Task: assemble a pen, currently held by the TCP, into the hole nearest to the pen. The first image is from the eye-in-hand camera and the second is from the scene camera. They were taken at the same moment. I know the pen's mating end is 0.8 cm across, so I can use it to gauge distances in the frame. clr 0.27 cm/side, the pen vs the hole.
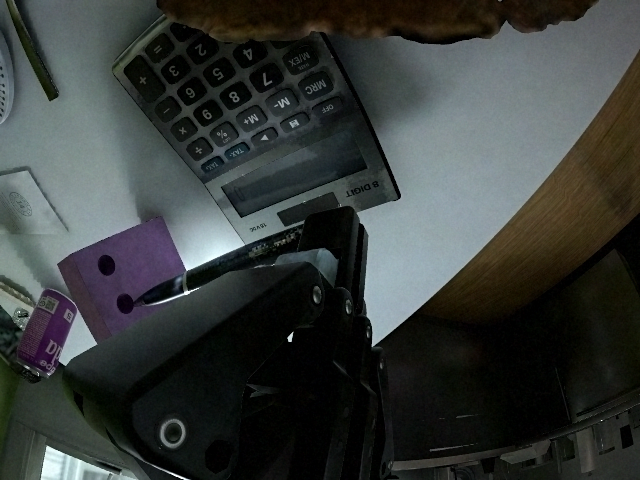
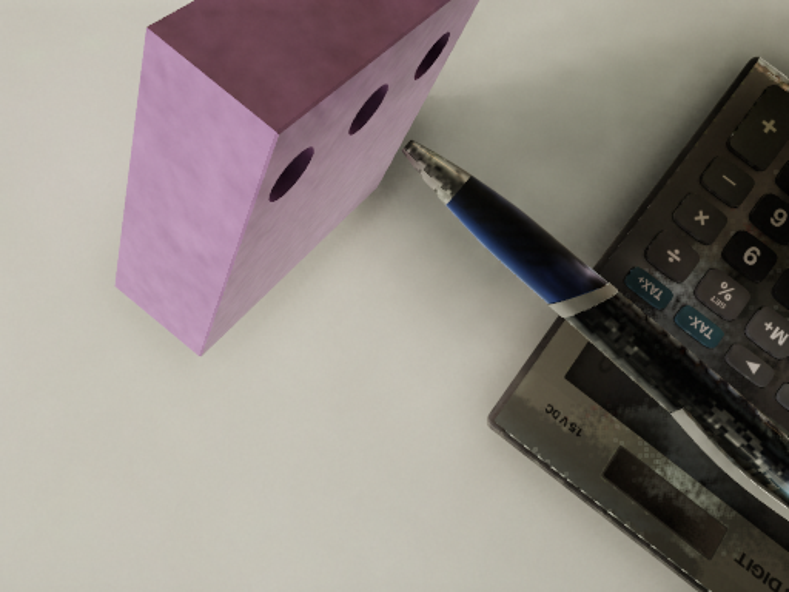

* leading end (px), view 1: x=134, y=304
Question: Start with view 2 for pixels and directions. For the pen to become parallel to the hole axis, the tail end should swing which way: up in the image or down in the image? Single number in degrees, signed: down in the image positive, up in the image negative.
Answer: -2
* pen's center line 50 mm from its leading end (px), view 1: x=188, y=282
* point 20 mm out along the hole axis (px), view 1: x=141, y=299
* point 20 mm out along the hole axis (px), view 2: x=441, y=168
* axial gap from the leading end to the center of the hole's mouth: 11.4 mm
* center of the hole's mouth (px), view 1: x=125, y=303
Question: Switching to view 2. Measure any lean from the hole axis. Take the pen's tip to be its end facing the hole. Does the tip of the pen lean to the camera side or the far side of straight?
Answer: It leans to the camera side, by 6°.
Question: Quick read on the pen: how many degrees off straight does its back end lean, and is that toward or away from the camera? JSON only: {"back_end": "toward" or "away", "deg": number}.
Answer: {"back_end": "away", "deg": 6}
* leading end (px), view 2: x=406, y=145
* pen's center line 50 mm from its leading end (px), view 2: x=583, y=298
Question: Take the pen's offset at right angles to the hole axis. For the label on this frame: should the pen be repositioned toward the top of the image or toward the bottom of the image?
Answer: Top
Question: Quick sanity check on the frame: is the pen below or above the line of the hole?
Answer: Below
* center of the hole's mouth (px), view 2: x=368, y=109
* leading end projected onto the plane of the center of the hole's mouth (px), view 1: x=125, y=306
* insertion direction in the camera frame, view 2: [-0.77, -0.63, 0.05]
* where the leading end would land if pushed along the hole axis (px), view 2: x=364, y=111
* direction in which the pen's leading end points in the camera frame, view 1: [-0.90, 0.34, 0.28]
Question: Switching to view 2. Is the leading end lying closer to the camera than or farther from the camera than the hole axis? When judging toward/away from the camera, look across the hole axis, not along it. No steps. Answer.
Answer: closer
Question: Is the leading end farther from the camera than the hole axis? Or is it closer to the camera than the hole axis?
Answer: closer
